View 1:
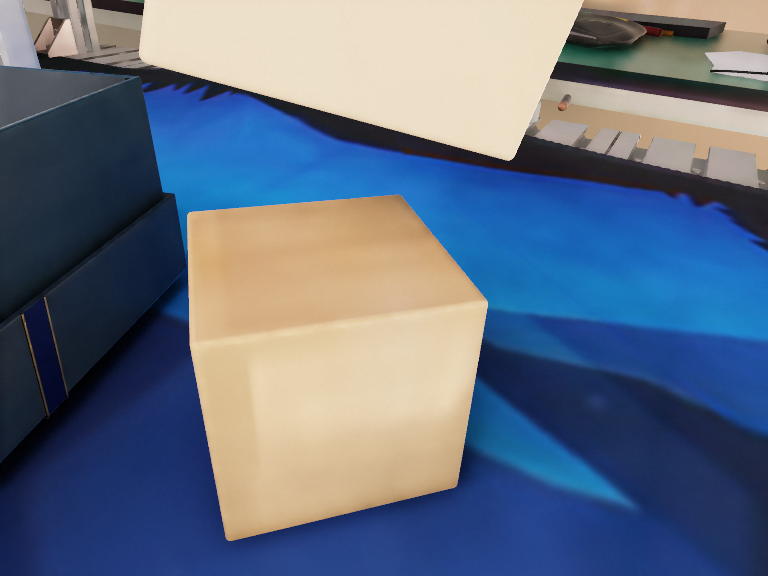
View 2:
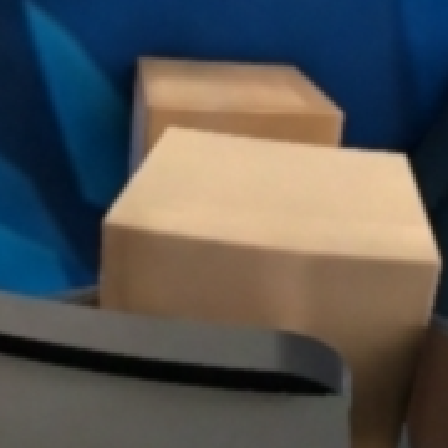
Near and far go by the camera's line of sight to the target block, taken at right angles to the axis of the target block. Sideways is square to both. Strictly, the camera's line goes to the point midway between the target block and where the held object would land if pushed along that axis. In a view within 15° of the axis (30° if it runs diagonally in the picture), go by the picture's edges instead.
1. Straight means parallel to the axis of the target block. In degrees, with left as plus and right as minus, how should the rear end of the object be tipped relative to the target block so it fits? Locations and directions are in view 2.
-14°
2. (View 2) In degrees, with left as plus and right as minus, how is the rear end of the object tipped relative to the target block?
+14°
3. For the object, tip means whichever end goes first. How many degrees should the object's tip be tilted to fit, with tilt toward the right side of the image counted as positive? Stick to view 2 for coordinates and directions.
-14°
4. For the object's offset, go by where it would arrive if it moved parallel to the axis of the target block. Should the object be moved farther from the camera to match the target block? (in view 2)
Yes
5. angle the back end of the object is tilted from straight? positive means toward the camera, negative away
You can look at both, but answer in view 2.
+9°
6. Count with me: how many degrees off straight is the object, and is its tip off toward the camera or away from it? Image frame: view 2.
9 degrees, away from the camera.
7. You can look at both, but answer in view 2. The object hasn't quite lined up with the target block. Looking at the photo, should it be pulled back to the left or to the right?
It should be pulled back to the left.
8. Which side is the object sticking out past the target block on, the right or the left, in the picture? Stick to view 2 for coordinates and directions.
right
